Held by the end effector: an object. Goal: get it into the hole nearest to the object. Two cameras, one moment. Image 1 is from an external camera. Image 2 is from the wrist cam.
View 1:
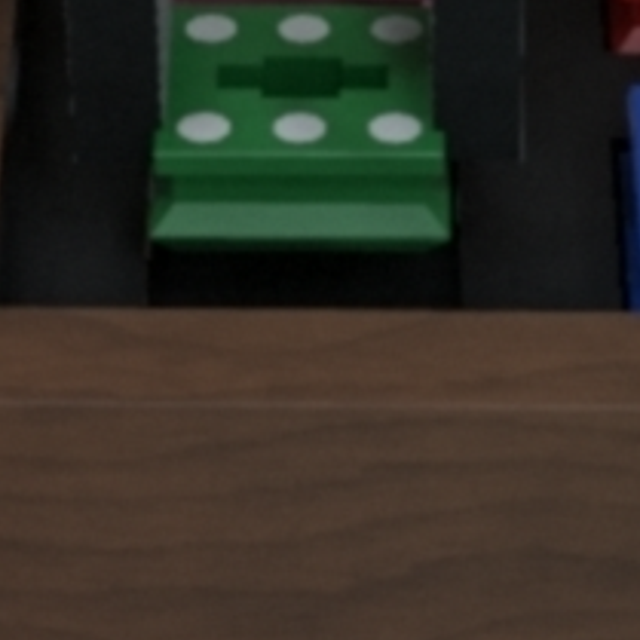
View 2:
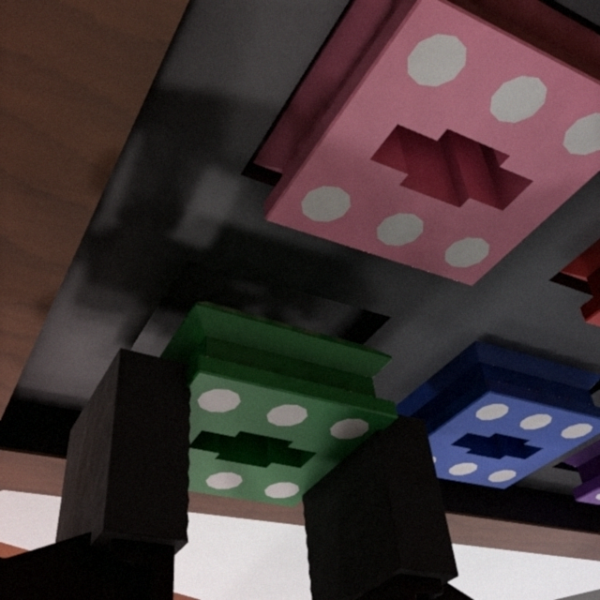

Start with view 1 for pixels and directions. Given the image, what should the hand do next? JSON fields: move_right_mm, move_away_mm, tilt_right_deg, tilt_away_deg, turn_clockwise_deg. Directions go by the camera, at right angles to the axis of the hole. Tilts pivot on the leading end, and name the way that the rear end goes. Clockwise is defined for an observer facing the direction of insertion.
{"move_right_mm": 0.1, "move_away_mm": -0.9, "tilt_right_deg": 1, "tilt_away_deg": -3, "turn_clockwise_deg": -1}
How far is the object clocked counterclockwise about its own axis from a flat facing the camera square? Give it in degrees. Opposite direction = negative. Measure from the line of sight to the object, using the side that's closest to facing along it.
-2
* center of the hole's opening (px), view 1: (303, 225)
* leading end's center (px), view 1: (303, 182)
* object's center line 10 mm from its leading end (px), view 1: (301, 87)
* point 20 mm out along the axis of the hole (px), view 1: (304, 40)
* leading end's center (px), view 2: (249, 373)
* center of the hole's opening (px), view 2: (245, 351)
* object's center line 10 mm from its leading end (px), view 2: (253, 442)
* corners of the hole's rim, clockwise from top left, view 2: (186, 259), (392, 316), (289, 417), (109, 382)
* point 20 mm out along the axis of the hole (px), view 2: (252, 494)
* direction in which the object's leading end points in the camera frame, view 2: [-0.09, -0.76, 0.64]
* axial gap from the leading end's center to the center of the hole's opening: 4.1 mm
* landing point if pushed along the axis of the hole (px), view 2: (248, 347)
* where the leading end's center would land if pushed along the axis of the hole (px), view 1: (302, 219)
